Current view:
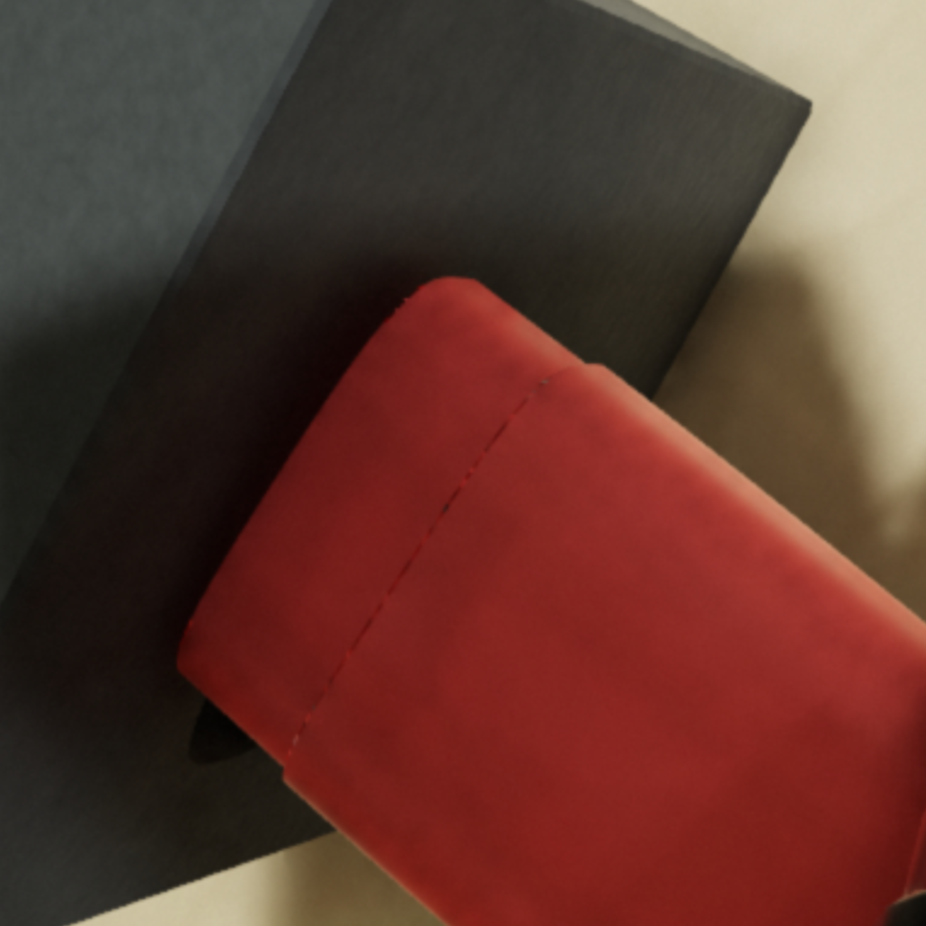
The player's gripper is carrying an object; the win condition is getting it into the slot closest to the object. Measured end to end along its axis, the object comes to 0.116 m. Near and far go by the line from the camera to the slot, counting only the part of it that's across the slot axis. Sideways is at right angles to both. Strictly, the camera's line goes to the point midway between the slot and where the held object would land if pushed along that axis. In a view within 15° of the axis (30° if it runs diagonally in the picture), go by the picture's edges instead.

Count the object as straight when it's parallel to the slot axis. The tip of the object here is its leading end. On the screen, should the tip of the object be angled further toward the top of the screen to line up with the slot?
No
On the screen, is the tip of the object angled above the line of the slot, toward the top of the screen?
Yes
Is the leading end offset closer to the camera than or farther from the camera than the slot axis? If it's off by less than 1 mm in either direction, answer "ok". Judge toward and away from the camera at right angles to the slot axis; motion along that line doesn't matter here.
closer
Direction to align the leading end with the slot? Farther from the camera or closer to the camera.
farther
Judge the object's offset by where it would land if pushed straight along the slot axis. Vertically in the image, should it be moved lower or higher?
Lower
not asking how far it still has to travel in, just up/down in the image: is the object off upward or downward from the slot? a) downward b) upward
b
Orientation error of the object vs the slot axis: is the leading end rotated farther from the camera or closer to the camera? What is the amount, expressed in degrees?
closer, 4°
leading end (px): [326, 472]
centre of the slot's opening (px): [330, 561]
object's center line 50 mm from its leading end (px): [796, 868]
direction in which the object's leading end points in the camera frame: [-0.76, -0.57, 0.33]
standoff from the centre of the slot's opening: 2.6 mm
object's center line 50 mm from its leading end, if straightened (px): [822, 822]
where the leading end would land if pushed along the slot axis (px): [302, 456]
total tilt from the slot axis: 6°
